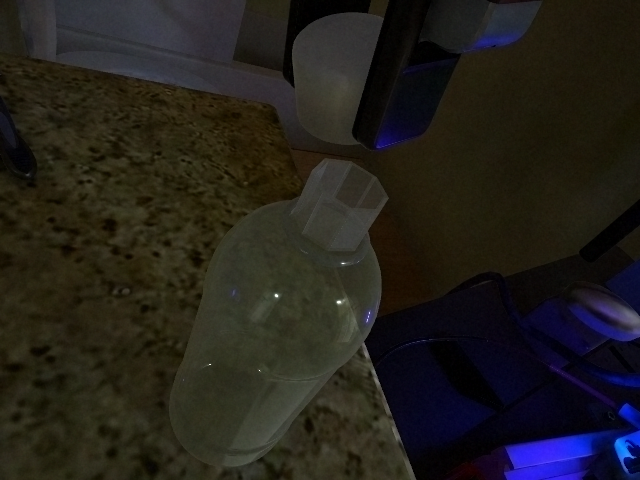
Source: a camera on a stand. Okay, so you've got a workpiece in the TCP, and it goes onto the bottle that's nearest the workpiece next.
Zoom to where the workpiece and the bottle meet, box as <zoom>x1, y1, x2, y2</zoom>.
<zoom>230, 10, 470, 250</zoom>
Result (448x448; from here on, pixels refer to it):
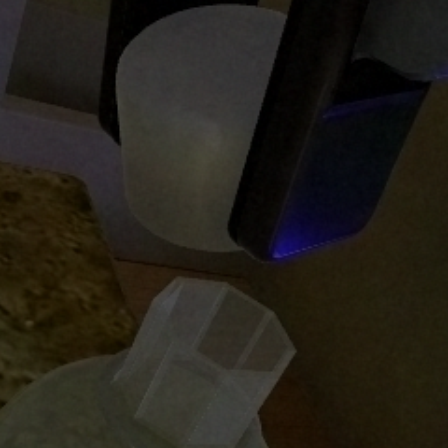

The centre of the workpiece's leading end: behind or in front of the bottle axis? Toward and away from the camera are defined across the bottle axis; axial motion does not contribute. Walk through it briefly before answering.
Lower end at (222, 184), bottle at (226, 325)
Gap along the axis ≈ 14.1 mm
Pushed straight on, it lands at (185, 263)
Its miss has a component of 36.2 px away from the viewer
Scale that way ≈ 3.51 px/mm
Offset = 36.2 / 3.51 = 10.3 mm
=> Behind

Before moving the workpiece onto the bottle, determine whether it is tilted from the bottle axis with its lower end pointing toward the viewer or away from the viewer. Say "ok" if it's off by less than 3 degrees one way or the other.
Away

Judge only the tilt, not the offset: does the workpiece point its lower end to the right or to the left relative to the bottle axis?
Right
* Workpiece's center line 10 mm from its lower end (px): (223, 122)
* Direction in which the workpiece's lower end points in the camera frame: [0.05, 0.56, 0.83]
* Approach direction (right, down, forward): [-0.37, 0.66, 0.66]
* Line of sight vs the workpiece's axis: 51 degrees
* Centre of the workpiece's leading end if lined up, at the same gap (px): (270, 247)
